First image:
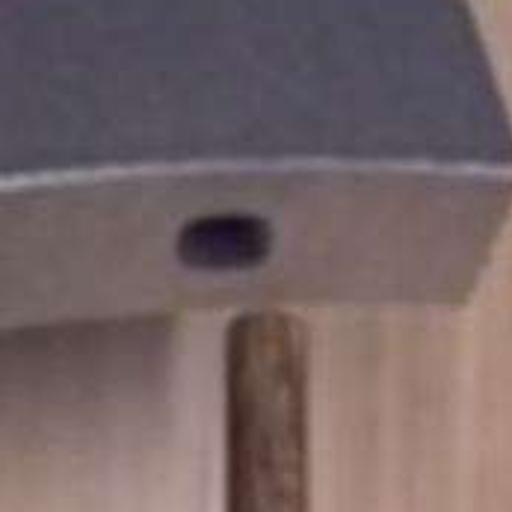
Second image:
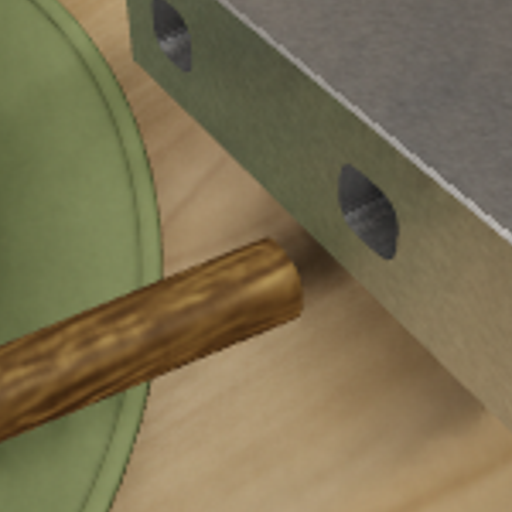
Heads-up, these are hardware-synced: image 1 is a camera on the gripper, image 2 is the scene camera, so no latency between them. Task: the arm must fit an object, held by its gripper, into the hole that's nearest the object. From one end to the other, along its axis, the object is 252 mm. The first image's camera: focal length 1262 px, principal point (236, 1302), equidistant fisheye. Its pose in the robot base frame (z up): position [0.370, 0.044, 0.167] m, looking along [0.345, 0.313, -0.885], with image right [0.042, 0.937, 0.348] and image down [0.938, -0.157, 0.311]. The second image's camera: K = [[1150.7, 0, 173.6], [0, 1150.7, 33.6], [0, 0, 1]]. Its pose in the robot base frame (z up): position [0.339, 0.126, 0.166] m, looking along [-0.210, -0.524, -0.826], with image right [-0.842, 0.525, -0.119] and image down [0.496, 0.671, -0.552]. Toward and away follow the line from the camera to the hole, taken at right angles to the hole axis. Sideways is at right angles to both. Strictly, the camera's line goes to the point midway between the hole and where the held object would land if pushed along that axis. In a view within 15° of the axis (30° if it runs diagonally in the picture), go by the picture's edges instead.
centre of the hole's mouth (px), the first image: (224, 243)
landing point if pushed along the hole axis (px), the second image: (382, 223)

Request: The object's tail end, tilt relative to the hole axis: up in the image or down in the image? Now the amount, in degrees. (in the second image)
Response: up, 6 deg

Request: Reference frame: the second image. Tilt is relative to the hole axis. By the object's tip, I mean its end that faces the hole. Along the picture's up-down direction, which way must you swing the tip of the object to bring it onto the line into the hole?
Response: Upward

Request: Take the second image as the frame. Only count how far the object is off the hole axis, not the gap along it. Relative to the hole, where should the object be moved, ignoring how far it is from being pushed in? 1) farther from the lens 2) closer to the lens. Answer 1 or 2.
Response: 1

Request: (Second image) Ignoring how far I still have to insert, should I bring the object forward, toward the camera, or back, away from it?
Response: I should bring it back.
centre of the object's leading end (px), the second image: (287, 274)
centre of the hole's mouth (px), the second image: (367, 212)
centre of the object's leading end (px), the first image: (265, 329)
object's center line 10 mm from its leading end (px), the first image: (265, 412)
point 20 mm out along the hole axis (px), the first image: (250, 400)
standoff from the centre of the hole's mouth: 12 mm
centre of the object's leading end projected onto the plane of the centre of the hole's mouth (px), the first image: (249, 240)

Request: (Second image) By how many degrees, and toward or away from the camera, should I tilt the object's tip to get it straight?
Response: 4 degrees, away from the camera.
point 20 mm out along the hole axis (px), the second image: (203, 300)

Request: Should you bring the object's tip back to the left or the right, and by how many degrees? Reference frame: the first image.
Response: The left, 7°

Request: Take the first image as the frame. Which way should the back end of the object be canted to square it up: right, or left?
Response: It should be canted right.
